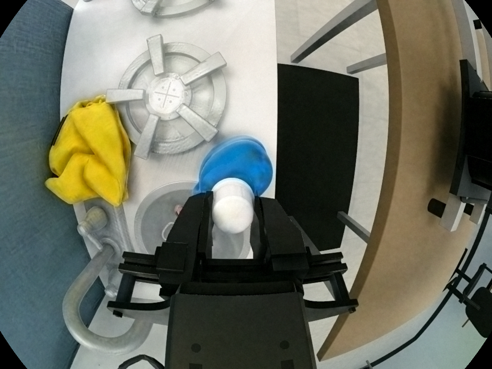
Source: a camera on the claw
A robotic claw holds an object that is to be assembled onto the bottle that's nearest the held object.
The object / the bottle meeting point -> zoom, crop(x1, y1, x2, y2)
crop(170, 150, 270, 250)
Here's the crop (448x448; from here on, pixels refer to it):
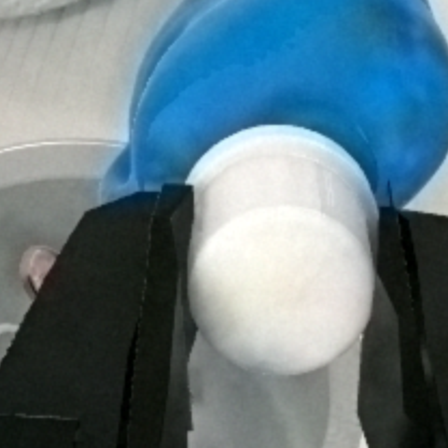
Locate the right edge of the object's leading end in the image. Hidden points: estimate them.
(372, 198)
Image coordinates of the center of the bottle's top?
(320, 179)
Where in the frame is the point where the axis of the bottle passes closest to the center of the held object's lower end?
(320, 181)
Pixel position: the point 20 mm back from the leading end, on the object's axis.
(281, 283)
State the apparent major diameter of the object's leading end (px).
196 px
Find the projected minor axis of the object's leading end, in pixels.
183 px
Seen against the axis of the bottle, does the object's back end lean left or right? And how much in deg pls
Left, 1°
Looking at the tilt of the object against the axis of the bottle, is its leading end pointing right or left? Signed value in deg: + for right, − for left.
+1
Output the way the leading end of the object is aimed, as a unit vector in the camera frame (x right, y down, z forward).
[-0.09, -0.28, 0.95]
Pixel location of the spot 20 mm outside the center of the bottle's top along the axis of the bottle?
(337, 236)
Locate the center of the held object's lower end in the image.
(276, 218)
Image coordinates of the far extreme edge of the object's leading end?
(296, 305)
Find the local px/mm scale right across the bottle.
7.7
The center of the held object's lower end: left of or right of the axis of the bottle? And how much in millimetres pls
Left, 6.6 mm
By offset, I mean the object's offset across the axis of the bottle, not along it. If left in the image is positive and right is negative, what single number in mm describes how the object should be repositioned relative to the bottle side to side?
-6.6 mm
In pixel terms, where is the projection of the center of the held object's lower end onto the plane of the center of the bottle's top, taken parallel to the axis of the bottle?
(276, 216)
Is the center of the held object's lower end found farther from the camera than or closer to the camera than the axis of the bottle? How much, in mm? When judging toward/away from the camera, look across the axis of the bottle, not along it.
Farther, 3.7 mm
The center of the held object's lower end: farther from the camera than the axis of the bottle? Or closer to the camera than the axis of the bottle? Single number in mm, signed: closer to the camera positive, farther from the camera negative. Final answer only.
-3.7
